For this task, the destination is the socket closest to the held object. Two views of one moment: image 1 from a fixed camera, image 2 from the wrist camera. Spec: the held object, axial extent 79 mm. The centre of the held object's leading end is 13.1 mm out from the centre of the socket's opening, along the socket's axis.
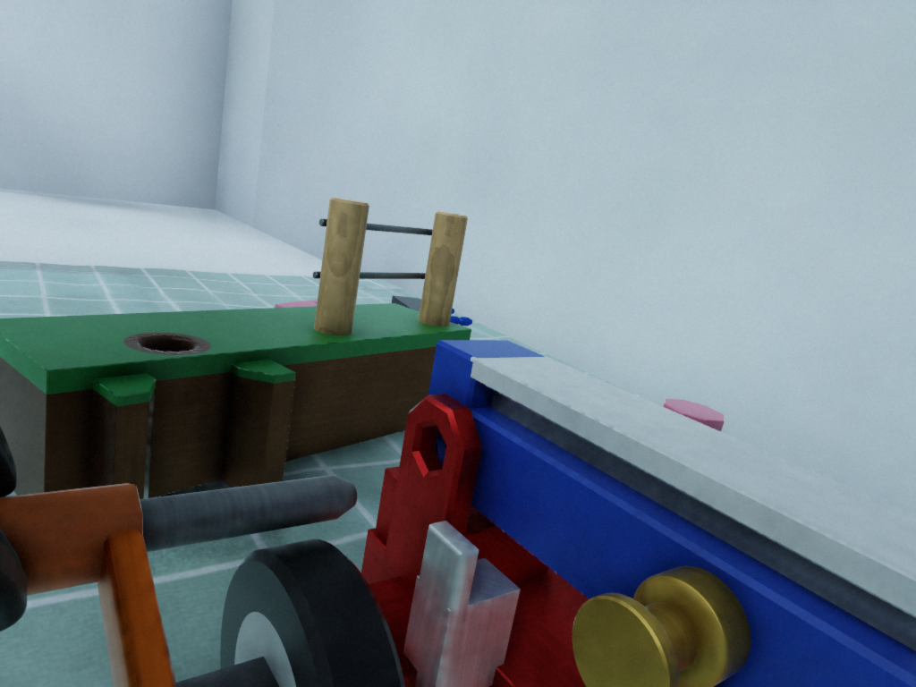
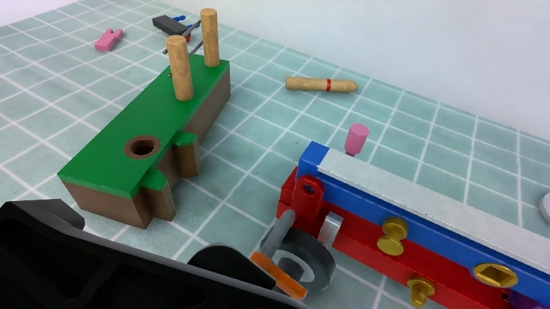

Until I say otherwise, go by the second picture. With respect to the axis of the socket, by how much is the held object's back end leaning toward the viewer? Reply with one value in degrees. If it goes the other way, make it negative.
1
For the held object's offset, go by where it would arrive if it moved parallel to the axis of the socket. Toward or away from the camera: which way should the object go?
Toward the camera
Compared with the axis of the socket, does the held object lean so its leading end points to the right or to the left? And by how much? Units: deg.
Left, 1 degree
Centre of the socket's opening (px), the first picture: (428, 448)
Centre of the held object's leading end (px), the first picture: (352, 494)
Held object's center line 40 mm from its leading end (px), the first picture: (113, 530)
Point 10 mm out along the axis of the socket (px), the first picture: (383, 454)
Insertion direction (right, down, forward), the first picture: [0.80, 0.00, 0.61]
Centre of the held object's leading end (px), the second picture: (291, 211)
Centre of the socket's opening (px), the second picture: (307, 191)
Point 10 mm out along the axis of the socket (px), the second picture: (301, 201)
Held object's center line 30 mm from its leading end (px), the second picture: (269, 249)
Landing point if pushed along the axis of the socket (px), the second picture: (300, 197)
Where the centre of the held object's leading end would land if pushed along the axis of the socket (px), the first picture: (410, 484)
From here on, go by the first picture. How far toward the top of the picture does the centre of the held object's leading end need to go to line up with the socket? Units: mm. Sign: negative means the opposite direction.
6.4
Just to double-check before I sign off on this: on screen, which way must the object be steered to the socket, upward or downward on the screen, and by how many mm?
Upward, 6.4 mm
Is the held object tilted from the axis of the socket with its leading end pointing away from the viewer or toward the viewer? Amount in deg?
Away, 1 degree
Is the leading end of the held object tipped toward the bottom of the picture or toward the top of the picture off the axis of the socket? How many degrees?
0 degrees
